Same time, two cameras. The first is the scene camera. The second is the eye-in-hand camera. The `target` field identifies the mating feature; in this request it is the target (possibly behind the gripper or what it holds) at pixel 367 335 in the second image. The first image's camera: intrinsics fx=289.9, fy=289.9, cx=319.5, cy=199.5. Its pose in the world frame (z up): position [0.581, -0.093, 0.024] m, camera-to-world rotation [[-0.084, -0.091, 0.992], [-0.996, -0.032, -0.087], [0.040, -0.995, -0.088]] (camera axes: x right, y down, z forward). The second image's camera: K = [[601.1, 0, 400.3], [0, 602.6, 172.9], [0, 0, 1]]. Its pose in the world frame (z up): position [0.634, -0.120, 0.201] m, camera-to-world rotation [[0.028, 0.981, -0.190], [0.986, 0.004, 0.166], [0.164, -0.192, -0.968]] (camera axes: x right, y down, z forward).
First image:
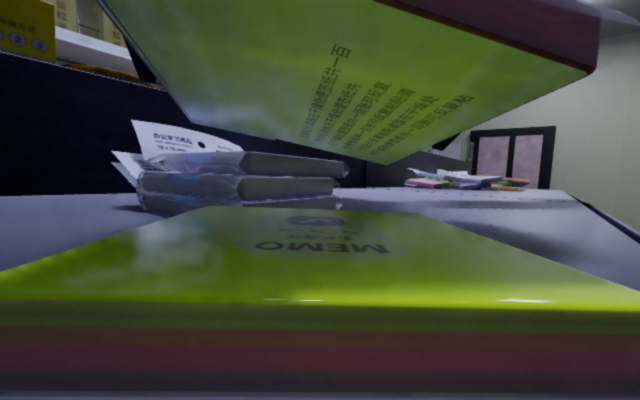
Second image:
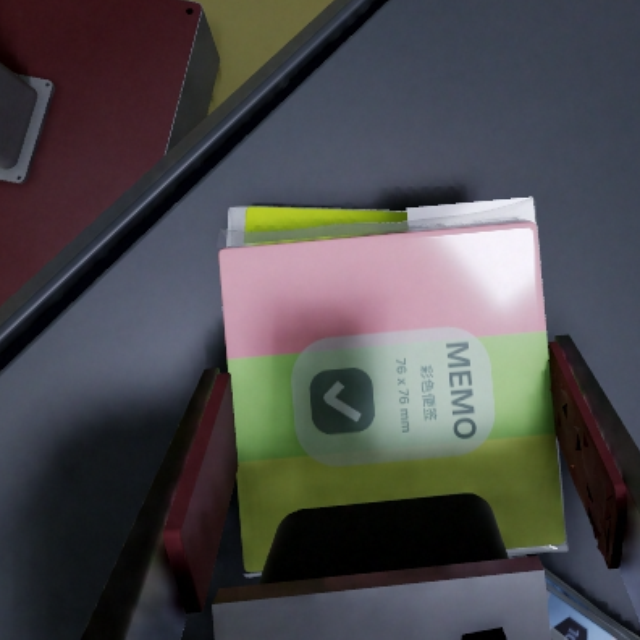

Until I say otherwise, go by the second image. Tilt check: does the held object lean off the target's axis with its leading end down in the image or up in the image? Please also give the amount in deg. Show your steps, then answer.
Leading end at (394, 385)
10 mm back along its center line: (394, 398)
If it were straight, that would be at (401, 391)
The difference has a component of 7.6 px down in the image
At about 4.39 px/mm, that's 7.6 / 4.39 = 1.7 mm
Its back end leans asin(1.7 / 10) = 10° that way, so its leading end points up in the image
Final answer: up, 10 degrees
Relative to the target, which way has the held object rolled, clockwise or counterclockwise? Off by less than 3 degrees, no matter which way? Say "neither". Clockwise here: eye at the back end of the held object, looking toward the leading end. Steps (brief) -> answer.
Across its leading end, its midline runs from (240, 398) to (548, 371)
Matched to the target, that would run from (240, 381) to (549, 389)
So it's rolled about 6° counterclockwise
Final answer: counterclockwise
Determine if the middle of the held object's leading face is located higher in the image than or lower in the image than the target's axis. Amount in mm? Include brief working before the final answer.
Leading end at (394, 385), target at (367, 335)
Gap along the axis ≈ 30.0 mm
Pushed straight on, it lands at (379, 370)
Its miss has a component of 35.7 px down in the image
Scale that way ≈ 3.4 px/mm
Offset = 35.7 / 3.4 = 10.5 mm
Final answer: lower, 10.5 mm
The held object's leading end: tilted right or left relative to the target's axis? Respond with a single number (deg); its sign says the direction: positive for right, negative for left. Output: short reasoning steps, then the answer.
Leading end at (394, 385)
10 mm back along its center line: (394, 398)
If it were straight, that would be at (401, 391)
The difference has a component of 6.7 px left
At about 4.11 px/mm, that's 6.7 / 4.11 = 1.6 mm
Its back end leans asin(1.6 / 10) = 9° that way, so its leading end points right
Final answer: 9
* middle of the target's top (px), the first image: (318, 228)
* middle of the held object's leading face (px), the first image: (305, 106)
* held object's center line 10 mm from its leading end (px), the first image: (313, 70)
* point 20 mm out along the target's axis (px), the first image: (321, 141)
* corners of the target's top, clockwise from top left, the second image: (242, 204), (489, 212), (493, 467), (225, 477)
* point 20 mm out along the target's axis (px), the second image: (375, 339)
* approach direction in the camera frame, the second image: [-0.16, 0.19, 0.97]
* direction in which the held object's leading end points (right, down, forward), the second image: [0.00, 0.02, 1.00]
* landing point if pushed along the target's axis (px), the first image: (301, 221)
